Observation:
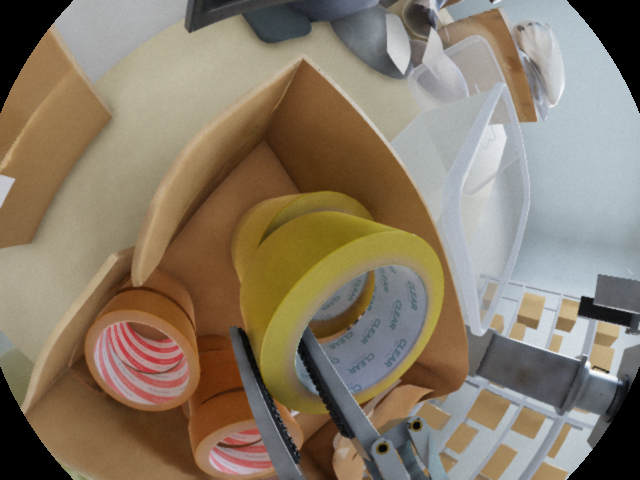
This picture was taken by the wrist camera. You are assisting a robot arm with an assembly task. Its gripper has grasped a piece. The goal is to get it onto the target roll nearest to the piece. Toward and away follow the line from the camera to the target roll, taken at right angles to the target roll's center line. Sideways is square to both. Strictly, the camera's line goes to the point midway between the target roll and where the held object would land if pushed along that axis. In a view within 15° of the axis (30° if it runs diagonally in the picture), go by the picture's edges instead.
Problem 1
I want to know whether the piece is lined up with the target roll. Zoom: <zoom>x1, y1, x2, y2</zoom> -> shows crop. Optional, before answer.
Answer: <zoom>100, 110, 430, 440</zoom>
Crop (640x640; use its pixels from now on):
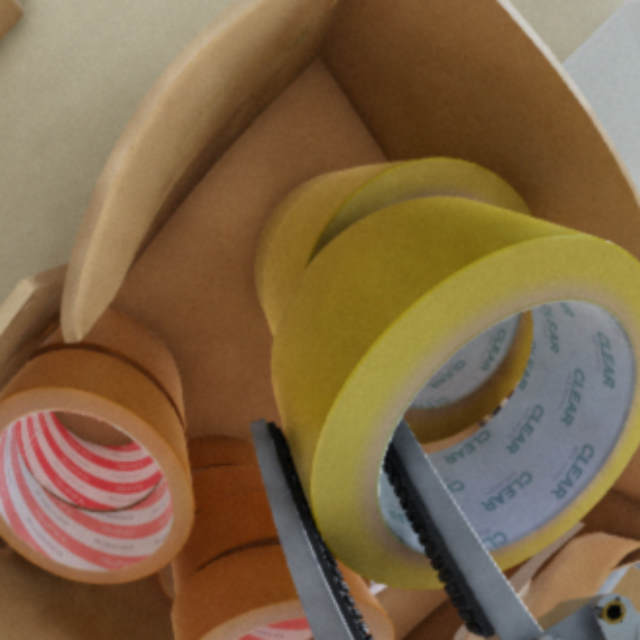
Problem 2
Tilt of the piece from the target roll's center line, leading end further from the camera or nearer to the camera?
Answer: further
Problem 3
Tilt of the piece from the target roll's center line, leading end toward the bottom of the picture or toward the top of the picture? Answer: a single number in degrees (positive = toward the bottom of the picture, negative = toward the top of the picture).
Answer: -9
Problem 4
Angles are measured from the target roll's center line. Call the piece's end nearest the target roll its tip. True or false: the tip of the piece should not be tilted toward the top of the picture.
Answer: True
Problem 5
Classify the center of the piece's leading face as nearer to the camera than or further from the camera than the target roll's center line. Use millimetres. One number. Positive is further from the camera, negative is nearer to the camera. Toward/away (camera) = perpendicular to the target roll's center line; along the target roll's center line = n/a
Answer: -4.2
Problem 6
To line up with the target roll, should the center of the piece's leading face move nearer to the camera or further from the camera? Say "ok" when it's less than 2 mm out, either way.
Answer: further
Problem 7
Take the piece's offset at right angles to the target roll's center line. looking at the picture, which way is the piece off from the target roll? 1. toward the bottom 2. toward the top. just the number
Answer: 1
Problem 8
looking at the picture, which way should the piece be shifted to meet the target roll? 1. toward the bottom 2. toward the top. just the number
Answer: 2
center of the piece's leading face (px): (431, 354)
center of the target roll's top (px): (444, 310)
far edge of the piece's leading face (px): (528, 396)
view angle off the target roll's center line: 36°
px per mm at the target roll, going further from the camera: 2.0
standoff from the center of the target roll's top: 10.5 mm
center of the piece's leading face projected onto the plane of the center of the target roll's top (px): (416, 346)
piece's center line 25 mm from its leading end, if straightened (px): (471, 377)
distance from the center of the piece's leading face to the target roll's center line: 18.1 mm
